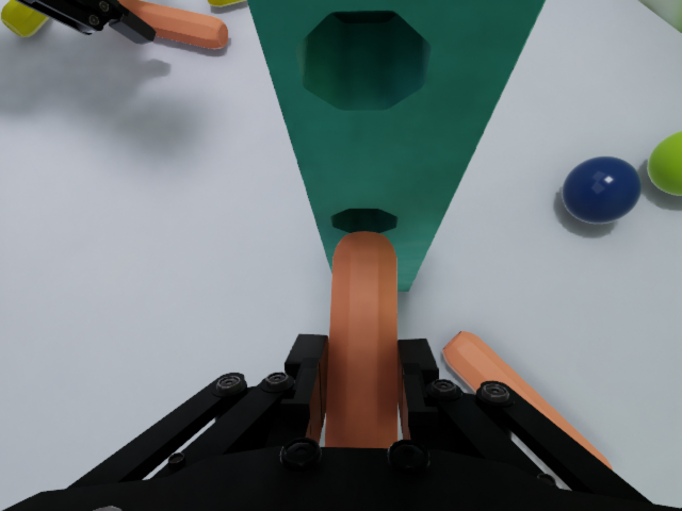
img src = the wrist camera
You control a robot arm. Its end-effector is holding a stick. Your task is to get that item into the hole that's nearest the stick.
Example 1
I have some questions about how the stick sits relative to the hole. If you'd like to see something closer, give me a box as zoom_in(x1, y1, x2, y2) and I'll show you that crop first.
zoom_in(180, 100, 570, 490)
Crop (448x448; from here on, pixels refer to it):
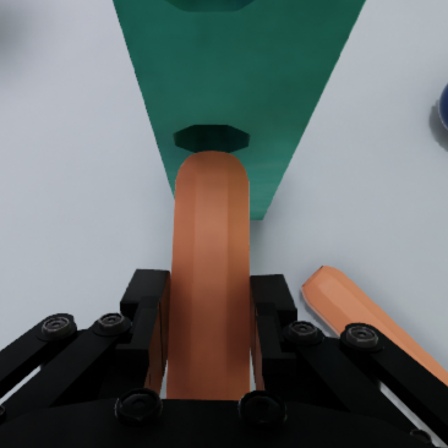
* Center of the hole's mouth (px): [211, 140]
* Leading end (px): [212, 159]
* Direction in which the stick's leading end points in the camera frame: [0.04, -0.95, 0.30]
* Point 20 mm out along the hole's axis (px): [209, 214]
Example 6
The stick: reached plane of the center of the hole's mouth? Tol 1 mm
No
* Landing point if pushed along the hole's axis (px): [212, 144]
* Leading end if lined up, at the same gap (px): [211, 156]
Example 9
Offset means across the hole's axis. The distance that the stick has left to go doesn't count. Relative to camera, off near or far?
Far
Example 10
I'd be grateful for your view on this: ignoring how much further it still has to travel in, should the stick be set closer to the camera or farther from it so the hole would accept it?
closer
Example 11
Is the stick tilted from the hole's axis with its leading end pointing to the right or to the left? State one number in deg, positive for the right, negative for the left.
0
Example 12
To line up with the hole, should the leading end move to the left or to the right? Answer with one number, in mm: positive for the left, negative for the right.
0.4
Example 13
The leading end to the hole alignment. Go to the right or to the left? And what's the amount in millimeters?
Left, 0.4 mm
